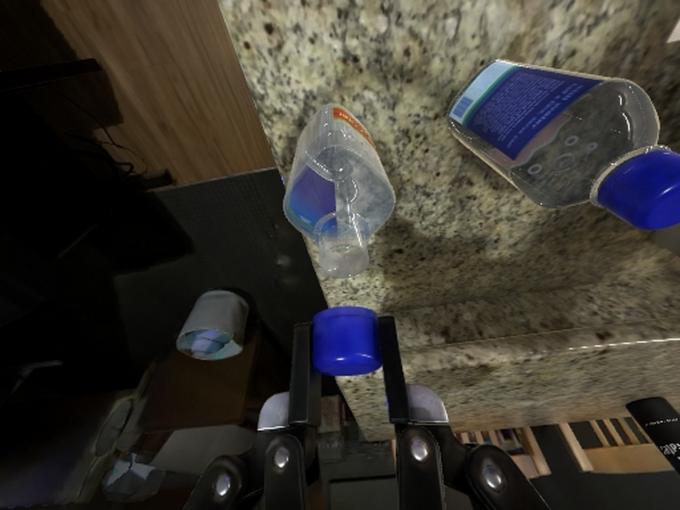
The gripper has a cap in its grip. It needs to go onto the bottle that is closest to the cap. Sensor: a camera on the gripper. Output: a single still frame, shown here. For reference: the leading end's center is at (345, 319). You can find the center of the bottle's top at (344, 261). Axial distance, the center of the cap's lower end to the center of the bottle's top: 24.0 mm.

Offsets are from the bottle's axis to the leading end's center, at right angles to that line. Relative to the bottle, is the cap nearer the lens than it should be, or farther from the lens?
Farther
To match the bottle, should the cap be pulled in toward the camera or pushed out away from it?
Pulled in
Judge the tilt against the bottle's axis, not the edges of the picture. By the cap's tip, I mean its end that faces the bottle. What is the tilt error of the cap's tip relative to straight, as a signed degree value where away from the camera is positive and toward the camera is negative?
-12°
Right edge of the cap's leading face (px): (377, 317)
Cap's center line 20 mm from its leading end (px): (347, 365)
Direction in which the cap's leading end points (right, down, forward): [-0.04, -0.81, 0.58]
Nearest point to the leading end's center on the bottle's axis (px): (347, 300)
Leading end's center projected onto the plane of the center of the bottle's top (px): (342, 280)
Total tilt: 12°
